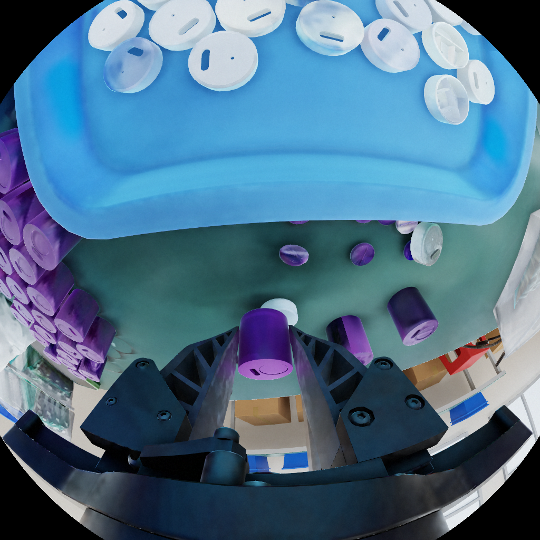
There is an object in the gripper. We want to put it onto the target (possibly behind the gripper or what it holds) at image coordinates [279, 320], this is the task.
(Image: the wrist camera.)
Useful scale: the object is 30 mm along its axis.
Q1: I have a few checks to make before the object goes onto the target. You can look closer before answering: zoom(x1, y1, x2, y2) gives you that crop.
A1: zoom(190, 260, 320, 390)
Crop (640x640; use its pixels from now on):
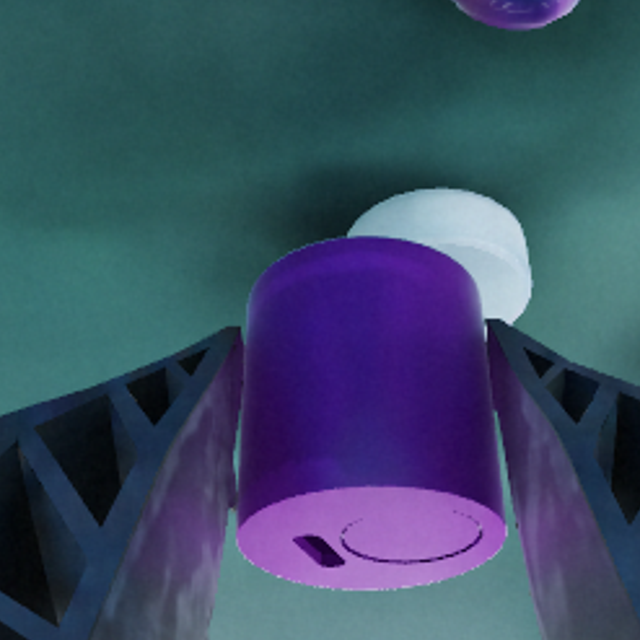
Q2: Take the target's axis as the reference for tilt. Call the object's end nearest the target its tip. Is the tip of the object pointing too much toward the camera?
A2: Yes
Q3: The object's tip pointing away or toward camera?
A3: toward
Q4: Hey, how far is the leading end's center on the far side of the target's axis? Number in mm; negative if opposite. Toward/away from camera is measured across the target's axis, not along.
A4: -3.0
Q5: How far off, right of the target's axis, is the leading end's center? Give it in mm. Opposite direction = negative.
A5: -8.8
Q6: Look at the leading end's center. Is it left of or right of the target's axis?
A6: left
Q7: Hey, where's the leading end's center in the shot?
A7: (364, 308)
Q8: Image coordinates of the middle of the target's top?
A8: (438, 299)
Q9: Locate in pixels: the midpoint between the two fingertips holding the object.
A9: (367, 388)
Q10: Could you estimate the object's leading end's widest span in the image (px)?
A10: 233
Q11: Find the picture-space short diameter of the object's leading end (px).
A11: 135
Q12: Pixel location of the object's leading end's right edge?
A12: (481, 301)
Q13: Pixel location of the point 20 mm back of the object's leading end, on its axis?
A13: (369, 459)
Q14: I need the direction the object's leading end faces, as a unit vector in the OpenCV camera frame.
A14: [-0.04, -0.65, 0.76]
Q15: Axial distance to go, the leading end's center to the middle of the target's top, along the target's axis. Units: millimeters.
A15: 3.1 mm
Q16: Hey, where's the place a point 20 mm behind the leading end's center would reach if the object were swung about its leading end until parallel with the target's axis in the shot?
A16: (367, 456)
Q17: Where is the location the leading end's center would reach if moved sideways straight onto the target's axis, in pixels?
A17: (440, 319)
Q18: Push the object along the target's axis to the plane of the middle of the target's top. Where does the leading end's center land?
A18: (364, 287)
